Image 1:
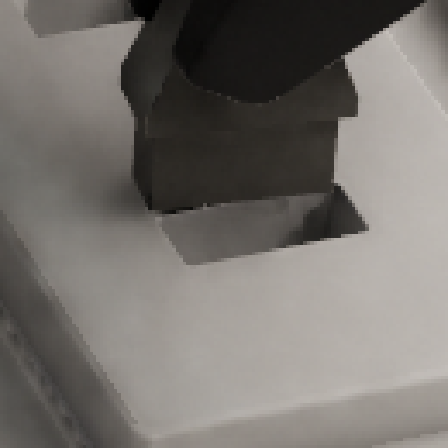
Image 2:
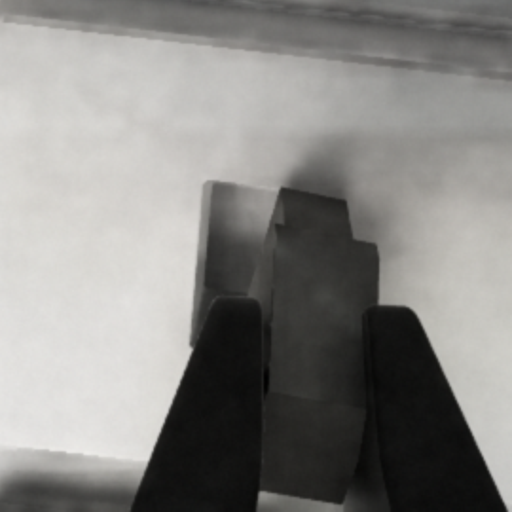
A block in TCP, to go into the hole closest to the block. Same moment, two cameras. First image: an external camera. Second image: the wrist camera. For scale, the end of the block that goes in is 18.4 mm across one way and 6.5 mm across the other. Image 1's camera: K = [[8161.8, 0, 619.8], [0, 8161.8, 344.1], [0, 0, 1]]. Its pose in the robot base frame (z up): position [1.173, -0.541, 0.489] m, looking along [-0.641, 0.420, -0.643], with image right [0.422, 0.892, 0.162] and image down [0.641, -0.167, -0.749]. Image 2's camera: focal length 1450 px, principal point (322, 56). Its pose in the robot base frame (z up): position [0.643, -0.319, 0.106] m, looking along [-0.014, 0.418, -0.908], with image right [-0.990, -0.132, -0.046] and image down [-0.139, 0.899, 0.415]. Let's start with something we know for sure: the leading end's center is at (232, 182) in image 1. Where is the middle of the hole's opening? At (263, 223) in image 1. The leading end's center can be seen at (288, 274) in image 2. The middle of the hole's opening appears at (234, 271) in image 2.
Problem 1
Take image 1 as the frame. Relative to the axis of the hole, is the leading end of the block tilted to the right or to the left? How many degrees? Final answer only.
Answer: Right, 5 degrees

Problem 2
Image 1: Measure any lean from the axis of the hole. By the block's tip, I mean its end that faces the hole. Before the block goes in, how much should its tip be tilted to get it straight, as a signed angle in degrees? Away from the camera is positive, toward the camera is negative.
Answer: +5°

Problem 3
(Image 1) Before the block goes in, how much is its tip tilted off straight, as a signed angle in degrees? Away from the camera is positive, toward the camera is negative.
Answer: -5°

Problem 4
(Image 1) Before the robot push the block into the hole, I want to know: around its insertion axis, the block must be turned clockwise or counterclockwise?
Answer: Counterclockwise

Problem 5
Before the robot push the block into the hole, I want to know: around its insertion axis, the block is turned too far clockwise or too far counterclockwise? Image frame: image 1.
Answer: Too far clockwise

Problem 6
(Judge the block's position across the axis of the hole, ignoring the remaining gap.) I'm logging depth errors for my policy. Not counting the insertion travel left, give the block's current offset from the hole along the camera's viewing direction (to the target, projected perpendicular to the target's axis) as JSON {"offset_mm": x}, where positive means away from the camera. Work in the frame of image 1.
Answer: {"offset_mm": 3.9}

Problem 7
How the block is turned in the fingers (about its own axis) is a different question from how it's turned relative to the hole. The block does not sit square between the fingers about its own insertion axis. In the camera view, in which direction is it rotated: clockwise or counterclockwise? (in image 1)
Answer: Clockwise

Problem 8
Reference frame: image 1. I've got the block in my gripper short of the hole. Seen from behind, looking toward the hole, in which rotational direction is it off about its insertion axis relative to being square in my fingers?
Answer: Clockwise
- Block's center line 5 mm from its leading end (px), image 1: (235, 140)
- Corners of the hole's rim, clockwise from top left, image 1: (155, 216), (337, 181), (370, 230), (187, 266)
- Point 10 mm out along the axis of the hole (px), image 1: (277, 144)
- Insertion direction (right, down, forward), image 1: [-0.16, 0.75, 0.64]
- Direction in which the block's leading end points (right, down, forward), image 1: [-0.09, 0.82, 0.57]
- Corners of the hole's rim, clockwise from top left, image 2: (203, 180), (283, 189), (264, 357), (189, 348)
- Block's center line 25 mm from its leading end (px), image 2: (305, 442)
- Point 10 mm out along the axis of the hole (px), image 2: (223, 331)
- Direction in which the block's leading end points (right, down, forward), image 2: [-0.08, -0.41, 0.91]
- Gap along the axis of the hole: 1.1 mm
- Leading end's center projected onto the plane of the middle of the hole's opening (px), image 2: (289, 268)
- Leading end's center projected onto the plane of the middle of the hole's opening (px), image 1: (231, 191)

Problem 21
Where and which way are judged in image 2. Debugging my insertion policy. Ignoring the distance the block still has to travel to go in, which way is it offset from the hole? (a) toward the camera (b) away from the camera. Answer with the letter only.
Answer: a

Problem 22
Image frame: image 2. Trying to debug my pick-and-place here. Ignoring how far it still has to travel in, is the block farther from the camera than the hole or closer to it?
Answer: Closer
